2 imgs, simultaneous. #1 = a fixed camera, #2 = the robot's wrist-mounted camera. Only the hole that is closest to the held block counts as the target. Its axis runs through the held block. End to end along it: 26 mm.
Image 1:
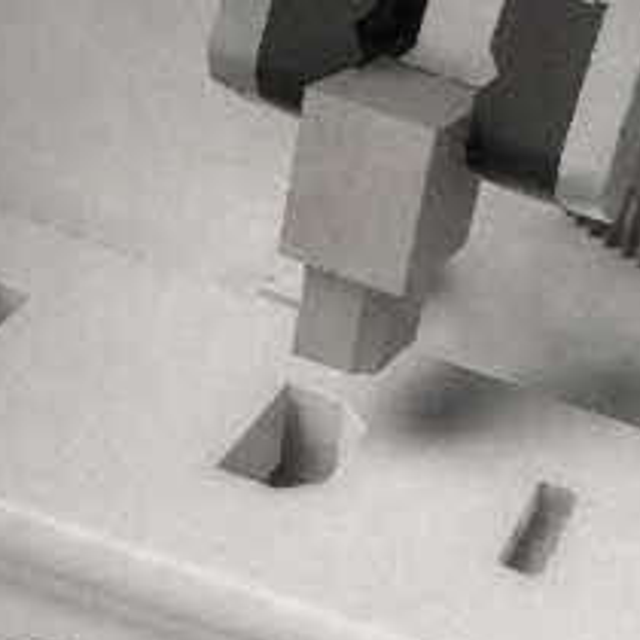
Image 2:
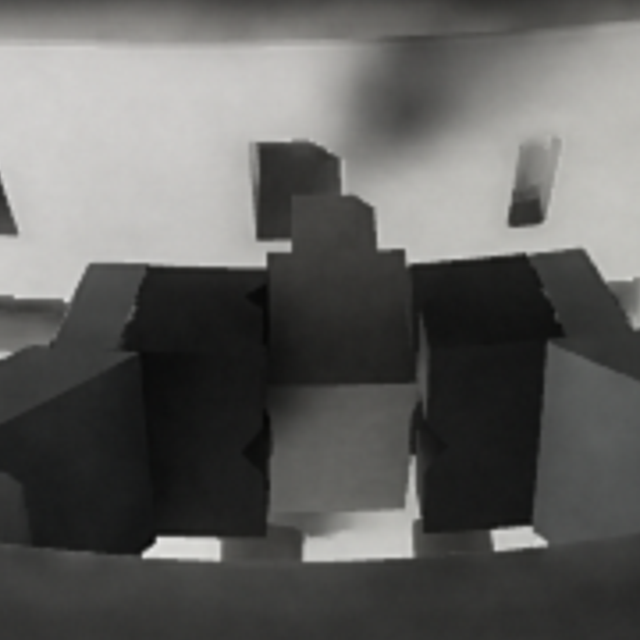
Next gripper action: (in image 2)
Swing the held block's tail end 9 degrees farther from the camera, pivoting on its leading end. Shift the held block 3.6 mm left and 3.9 mm farther from the camera. Then push it straight in.

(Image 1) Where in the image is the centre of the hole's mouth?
[298, 438]

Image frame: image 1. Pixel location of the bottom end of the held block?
[358, 343]

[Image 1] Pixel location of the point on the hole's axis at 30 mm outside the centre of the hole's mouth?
[334, 172]

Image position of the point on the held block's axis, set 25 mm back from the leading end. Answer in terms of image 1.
[406, 99]

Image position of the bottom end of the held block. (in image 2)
[332, 251]

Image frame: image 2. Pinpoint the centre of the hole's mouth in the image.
[297, 194]

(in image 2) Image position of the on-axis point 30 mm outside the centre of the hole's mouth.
[299, 430]

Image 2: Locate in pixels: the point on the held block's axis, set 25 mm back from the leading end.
[338, 446]

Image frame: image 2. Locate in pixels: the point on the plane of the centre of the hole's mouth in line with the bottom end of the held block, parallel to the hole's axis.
[329, 172]

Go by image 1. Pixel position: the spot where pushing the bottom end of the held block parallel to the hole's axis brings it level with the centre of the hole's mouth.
[345, 431]
